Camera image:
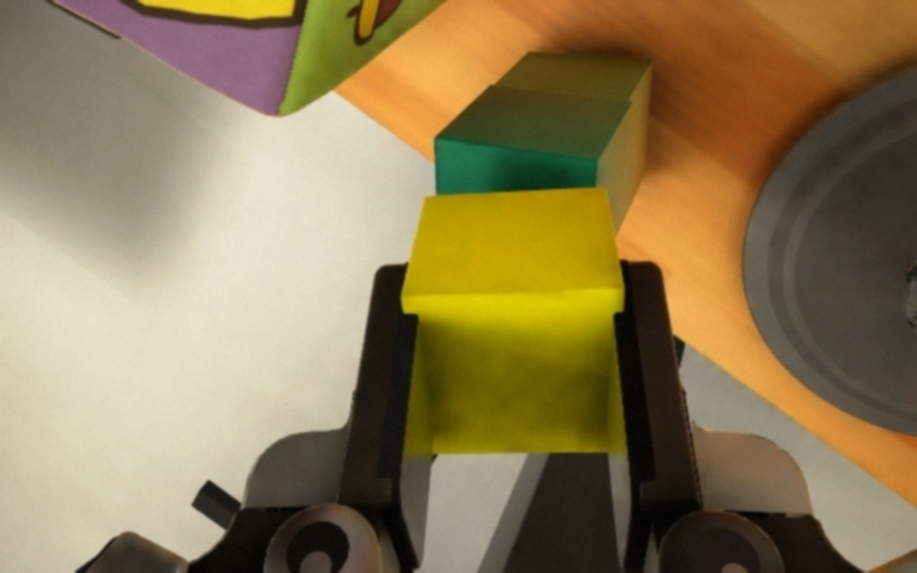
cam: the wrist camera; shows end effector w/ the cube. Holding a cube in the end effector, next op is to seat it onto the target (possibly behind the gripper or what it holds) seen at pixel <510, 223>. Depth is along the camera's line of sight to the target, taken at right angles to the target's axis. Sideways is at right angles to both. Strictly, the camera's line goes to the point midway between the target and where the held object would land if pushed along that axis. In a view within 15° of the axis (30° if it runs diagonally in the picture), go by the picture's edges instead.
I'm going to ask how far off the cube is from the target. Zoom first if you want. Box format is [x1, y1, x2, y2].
[360, 60, 770, 470]
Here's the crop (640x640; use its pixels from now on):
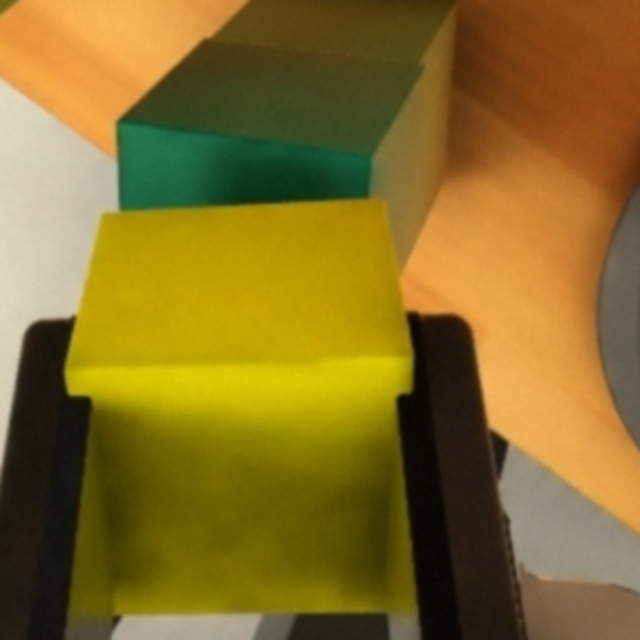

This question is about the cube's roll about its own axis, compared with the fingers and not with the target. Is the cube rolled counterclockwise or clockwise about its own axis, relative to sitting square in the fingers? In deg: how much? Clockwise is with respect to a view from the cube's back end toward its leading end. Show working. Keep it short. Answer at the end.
Across its leading end, its midline runs from (115, 330) to (382, 321)
Square in the fingers, that would run from (115, 328) to (382, 323)
So it's rolled about 1° counterclockwise
=> 1° counterclockwise

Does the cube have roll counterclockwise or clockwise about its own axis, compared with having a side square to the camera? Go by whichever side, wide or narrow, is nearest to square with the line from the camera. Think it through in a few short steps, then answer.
Across its leading end, its midline runs from (115, 330) to (382, 321)
Square to the camera, that would run from (115, 324) to (382, 328)
So it's rolled about 3° counterclockwise
=> counterclockwise

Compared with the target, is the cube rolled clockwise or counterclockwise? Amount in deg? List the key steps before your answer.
Across its leading end, its midline runs from (115, 330) to (382, 321)
Matched to the target, that would run from (115, 322) to (382, 329)
So it's rolled about 4° counterclockwise
=> 4° counterclockwise

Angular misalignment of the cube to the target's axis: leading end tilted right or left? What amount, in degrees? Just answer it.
16° left

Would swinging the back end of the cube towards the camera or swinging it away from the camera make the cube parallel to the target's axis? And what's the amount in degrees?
8° away
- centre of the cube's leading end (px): (247, 326)
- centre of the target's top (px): (235, 255)
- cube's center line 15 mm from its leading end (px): (246, 408)
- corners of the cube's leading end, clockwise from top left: (100, 210), (385, 197), (380, 431), (129, 437)
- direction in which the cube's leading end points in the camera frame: [0.07, -0.56, 0.83]
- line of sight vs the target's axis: 34°
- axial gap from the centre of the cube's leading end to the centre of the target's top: 10.4 mm
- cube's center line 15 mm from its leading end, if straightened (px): (200, 402)
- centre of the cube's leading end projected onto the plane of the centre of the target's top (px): (276, 280)
